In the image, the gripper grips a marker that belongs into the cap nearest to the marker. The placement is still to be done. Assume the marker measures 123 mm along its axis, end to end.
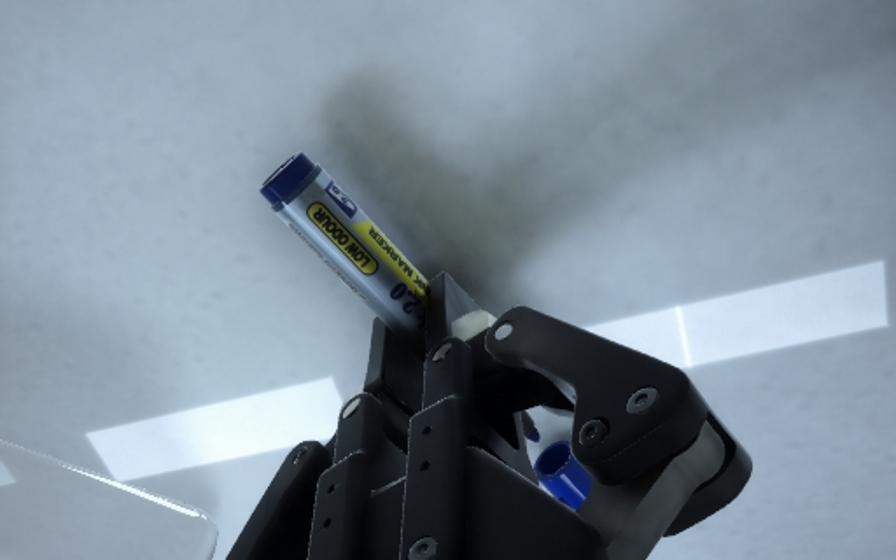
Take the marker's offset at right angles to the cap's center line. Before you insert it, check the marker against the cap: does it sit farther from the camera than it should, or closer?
Closer
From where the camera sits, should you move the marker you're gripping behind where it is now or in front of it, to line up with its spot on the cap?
Behind
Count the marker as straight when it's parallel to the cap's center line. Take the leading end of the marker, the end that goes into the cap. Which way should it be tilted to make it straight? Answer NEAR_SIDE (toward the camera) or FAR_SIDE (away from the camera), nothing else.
NEAR_SIDE
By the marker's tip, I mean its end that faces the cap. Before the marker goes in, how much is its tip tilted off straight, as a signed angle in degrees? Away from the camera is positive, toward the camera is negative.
+4°
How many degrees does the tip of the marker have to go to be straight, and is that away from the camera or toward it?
4°, toward the camera
